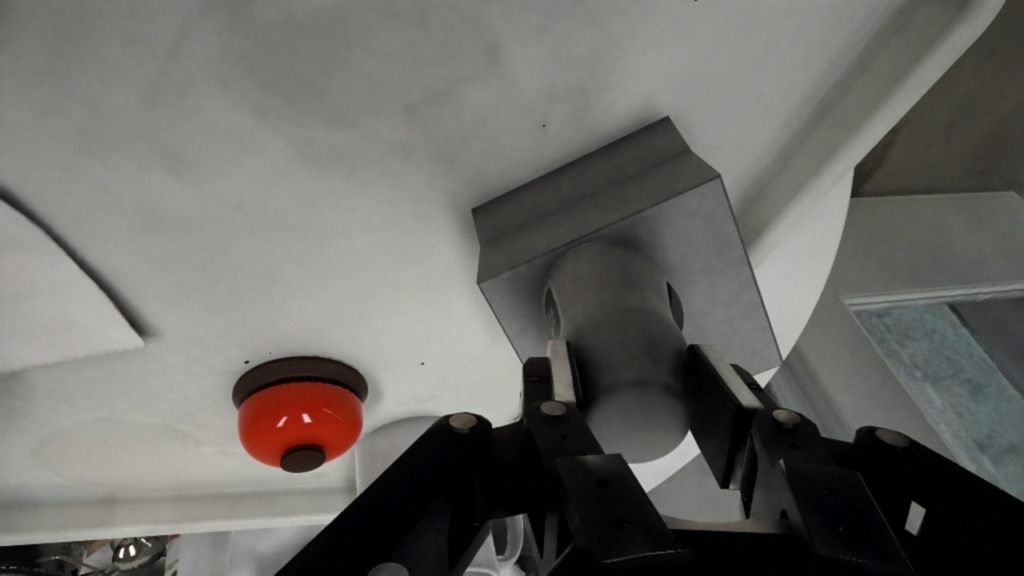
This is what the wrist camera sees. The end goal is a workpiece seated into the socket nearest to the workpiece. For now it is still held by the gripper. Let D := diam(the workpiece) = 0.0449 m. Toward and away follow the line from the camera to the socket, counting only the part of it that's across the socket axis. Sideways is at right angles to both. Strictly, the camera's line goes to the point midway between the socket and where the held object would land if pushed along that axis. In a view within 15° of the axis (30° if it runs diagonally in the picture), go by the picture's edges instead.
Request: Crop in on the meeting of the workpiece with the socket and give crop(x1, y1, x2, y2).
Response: crop(380, 90, 760, 470)
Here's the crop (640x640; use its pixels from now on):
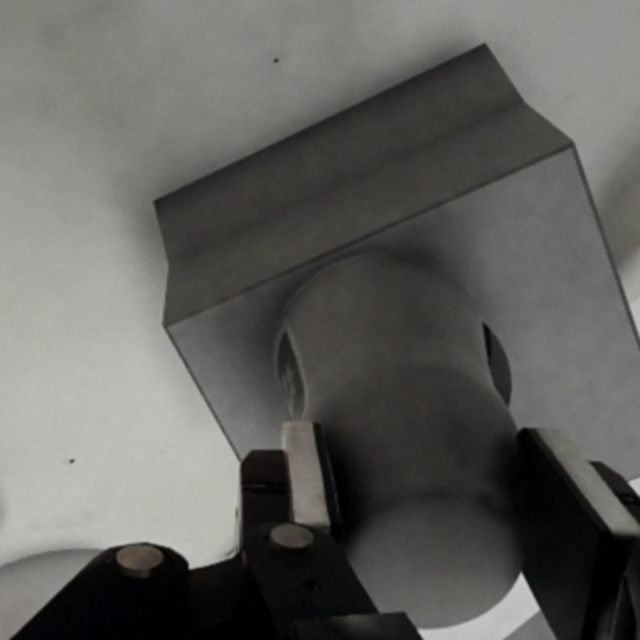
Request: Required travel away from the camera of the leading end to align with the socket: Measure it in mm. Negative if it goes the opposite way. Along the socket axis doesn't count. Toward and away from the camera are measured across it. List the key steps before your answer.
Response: Leading end at (377, 349), socket at (399, 397)
Gap along the axis ≈ 1.0 mm
Pushed straight in, it lands at (376, 347)
Its miss has a component of 54.2 px towards the camera
Scale that way ≈ 4.02 px/mm
Offset = 54.2 / 4.02 = 13.5 mm
Answer: 13.5
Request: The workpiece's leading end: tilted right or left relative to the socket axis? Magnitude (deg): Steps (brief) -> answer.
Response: Leading end at (377, 349)
50 mm back along its center line: (414, 488)
If it were straight, that would be at (421, 483)
The difference has a component of 8.8 px left
At about 5.99 px/mm, that's 8.8 / 5.99 = 1.5 mm
Its rear end leans asin(1.5 / 50) = 2° that way, so its leading end points right
Answer: Right, 2°
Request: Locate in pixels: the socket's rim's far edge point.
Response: (428, 484)
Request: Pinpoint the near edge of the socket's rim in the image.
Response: (367, 302)
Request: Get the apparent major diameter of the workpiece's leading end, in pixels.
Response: 213 px
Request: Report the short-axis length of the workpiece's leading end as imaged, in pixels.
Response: 184 px
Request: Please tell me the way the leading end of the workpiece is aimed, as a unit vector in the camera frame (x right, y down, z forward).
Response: [0.02, -0.45, 0.89]
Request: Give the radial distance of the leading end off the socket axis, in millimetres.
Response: 13.5 mm
